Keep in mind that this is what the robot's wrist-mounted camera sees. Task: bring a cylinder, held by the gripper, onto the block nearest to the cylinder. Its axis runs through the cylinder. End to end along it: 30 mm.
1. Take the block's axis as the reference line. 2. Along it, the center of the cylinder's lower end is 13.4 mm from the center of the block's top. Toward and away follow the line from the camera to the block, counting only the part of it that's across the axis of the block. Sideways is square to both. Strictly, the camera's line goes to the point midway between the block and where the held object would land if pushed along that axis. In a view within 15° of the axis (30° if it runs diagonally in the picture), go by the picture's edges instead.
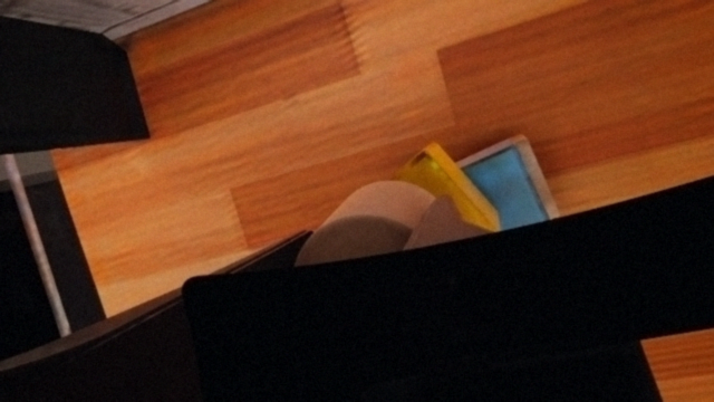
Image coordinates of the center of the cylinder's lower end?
(393, 241)
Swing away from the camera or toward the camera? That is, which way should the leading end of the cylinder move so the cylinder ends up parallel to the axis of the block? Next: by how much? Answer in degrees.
away, 3 degrees
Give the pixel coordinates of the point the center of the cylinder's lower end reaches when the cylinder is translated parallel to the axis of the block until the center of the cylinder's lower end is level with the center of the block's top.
(402, 228)
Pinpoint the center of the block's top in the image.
(417, 230)
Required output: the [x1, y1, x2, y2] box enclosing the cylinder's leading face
[332, 179, 457, 299]
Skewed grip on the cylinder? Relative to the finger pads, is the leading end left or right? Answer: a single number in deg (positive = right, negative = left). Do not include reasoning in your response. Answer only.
0
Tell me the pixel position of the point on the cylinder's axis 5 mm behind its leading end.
(389, 248)
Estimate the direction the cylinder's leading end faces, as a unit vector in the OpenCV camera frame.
[0.22, -0.24, 0.95]
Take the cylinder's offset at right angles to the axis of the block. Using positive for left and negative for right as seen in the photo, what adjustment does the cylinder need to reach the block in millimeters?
-3.7 mm
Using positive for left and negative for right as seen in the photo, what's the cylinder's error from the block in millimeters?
+3.7 mm
